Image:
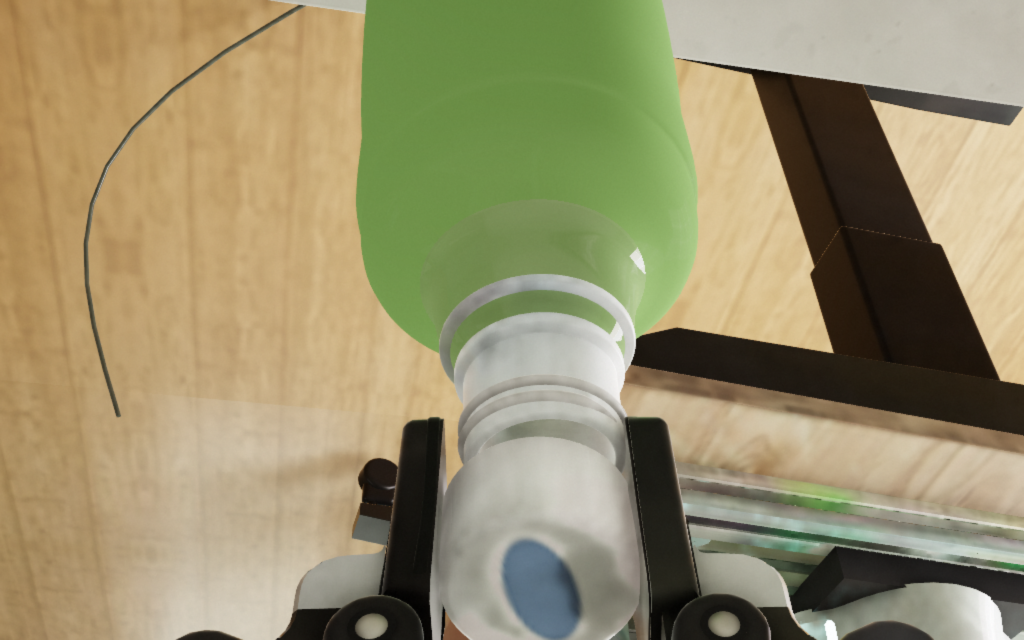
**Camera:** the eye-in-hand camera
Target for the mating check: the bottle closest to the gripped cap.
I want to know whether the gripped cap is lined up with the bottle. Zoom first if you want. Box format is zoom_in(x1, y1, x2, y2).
zoom_in(340, 260, 720, 640)
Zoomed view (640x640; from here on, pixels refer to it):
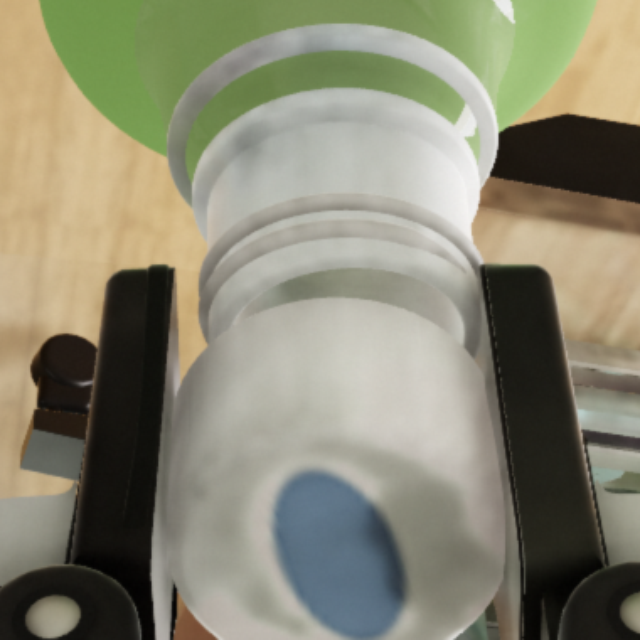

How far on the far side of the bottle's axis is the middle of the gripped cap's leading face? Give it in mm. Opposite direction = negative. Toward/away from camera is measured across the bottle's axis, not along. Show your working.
Leading end at (332, 427), bottle at (346, 345)
Gap along the axis ≈ 6.0 mm
Pushed straight on, it lands at (330, 374)
Its miss has a component of 28.3 px away from the camera
Scale that way ≈ 6.39 px/mm
Offset = 28.3 / 6.39 = 4.4 mm
Answer: 4.4

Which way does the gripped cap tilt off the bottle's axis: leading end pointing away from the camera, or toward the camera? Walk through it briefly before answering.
If it were straight, the gripped cap would be seen about 55° from end-on
It's seen about 40° from end-on
Its tail end leans 55 - 40 = 15° toward the camera, so its leading end points away from the camera
Answer: Away

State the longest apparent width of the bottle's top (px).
278 px

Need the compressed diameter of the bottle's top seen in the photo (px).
168 px

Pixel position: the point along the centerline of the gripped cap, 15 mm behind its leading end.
(338, 541)

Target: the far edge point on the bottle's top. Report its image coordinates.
(351, 425)

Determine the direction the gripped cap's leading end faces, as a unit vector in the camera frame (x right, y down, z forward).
[-0.01, -0.50, 0.87]
